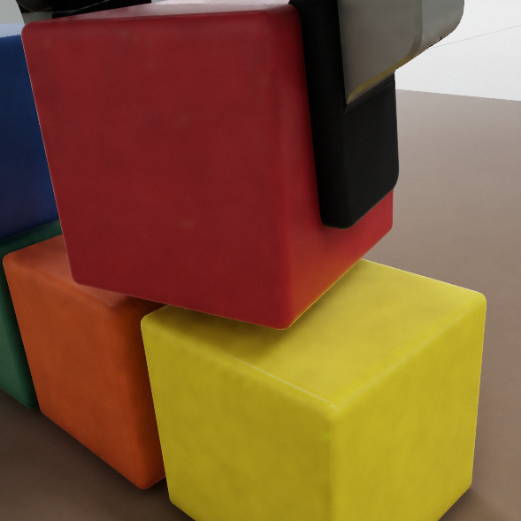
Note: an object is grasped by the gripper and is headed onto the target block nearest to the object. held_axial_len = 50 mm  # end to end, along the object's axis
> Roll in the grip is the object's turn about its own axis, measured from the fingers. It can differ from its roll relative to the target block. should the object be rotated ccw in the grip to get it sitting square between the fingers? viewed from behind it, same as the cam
no

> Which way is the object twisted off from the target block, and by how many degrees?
Counterclockwise, 14°

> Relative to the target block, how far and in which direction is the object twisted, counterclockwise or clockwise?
It's twisted 14° counterclockwise.

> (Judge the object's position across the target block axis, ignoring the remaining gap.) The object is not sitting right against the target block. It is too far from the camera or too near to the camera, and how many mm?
Too far from the camera, by 11.0 mm.

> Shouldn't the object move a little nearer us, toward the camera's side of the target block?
Yes

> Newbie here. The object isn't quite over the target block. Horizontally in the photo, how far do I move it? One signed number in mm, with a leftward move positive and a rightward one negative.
-13.9 mm
